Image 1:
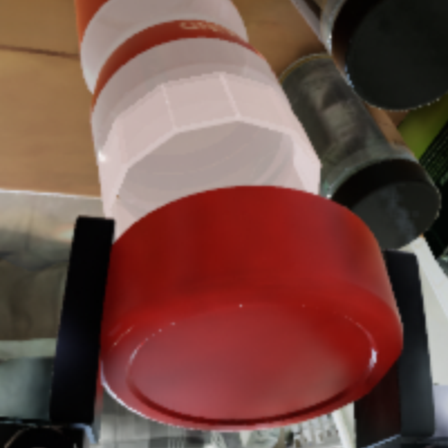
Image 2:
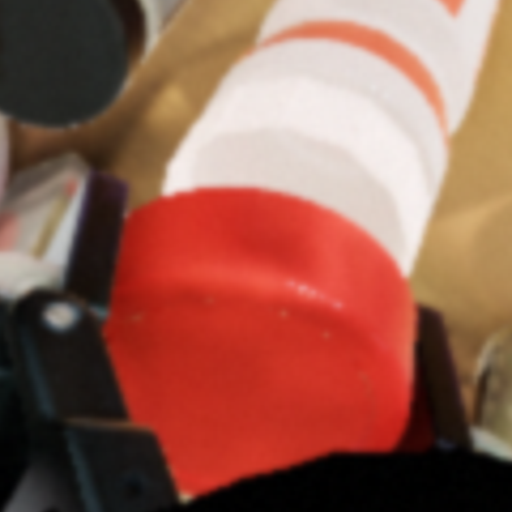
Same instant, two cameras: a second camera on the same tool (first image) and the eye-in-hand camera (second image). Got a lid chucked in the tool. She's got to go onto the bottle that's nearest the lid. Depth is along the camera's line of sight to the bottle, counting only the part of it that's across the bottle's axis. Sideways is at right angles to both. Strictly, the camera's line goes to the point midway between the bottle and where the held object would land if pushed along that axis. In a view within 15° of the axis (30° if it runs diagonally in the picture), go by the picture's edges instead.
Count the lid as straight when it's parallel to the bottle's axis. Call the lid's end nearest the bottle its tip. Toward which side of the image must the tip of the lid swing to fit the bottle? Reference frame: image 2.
Right
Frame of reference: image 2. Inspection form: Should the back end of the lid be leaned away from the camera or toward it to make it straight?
The back end should be leaned 2° toward the camera.
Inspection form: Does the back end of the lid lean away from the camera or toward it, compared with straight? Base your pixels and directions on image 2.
The back end leans 2° away from the camera.
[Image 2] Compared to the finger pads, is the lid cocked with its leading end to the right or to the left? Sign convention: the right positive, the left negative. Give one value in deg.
3
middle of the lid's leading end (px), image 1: [242, 288]
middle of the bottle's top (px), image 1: [216, 204]
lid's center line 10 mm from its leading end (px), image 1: [246, 331]
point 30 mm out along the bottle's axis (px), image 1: [252, 320]
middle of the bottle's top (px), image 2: [284, 234]
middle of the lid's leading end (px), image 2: [249, 311]
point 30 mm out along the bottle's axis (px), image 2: [236, 343]
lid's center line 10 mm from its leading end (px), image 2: [241, 356]
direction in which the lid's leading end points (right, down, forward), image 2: [0.08, -0.60, 0.80]
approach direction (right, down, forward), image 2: [0.22, -0.51, 0.83]
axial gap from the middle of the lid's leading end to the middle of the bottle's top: 22.3 mm
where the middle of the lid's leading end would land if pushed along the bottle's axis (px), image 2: [284, 233]
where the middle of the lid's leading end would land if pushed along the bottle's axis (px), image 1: [216, 205]
